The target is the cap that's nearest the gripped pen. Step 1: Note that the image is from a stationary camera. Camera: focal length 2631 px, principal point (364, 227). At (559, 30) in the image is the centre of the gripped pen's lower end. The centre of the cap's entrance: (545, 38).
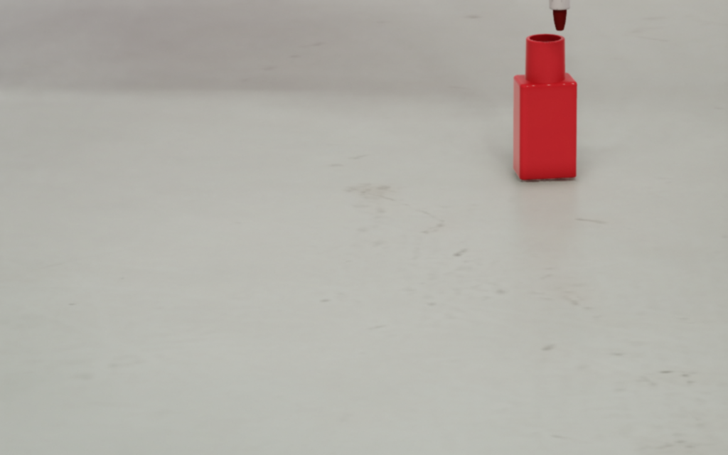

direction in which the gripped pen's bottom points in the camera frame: [0.03, 0.96, 0.28]
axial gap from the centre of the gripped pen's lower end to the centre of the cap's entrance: 3.7 mm
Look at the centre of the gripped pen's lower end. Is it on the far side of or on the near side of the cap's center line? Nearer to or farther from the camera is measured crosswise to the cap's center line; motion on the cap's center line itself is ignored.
near side
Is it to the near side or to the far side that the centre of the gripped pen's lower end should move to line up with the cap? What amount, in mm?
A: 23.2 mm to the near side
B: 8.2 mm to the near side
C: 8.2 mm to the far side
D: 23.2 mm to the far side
C
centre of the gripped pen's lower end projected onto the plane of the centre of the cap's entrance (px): (559, 46)
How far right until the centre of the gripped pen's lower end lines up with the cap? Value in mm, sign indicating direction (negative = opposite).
-3.4
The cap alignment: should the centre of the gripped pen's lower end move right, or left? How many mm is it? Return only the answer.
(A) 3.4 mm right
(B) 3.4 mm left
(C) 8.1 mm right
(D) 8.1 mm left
B
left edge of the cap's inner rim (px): (529, 38)
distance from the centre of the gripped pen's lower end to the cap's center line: 8.8 mm
